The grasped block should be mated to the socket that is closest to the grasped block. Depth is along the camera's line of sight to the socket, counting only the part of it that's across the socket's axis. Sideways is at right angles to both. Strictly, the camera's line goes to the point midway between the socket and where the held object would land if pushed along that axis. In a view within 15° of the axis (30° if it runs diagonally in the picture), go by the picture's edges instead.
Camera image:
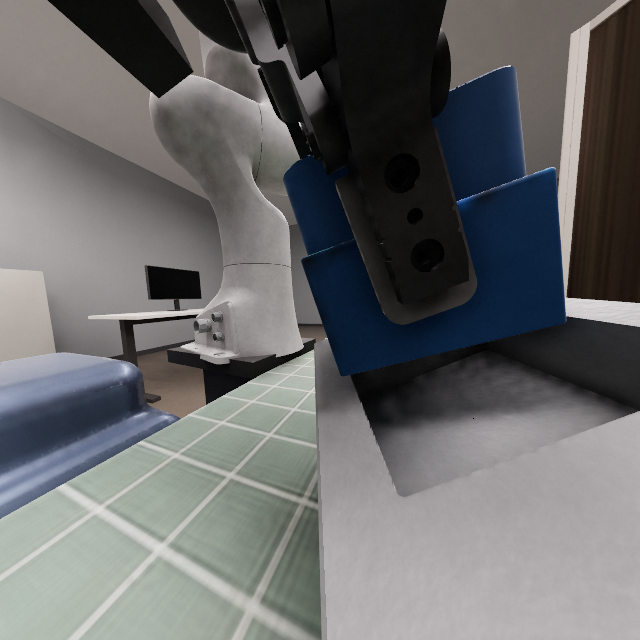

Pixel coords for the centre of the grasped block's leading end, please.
(411,323)

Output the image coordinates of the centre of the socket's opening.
(454,354)

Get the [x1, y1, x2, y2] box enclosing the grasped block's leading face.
[340, 291, 570, 377]

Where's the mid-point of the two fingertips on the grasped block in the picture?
(395,288)

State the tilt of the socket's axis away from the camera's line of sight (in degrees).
60.8 degrees

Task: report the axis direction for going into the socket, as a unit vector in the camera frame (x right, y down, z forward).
[0.38, 0.90, 0.19]

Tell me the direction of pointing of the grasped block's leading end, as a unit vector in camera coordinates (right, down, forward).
[0.32, 0.92, 0.22]

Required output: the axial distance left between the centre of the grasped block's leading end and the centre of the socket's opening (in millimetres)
4 mm

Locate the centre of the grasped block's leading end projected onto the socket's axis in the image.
(451,343)

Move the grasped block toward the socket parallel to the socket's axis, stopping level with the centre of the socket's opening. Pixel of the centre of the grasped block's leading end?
(413,330)

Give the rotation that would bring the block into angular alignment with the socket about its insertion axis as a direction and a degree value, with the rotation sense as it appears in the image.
anticlockwise 9.5 deg

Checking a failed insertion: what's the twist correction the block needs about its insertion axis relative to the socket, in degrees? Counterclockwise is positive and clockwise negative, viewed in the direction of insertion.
9.5°

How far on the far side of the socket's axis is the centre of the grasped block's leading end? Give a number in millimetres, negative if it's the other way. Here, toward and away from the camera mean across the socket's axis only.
27

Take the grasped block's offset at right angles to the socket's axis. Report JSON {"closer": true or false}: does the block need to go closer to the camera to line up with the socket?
{"closer": true}

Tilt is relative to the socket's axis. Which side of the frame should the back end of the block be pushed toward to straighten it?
Left

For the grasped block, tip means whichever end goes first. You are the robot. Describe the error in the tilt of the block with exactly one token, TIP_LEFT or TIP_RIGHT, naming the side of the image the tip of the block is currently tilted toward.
TIP_LEFT
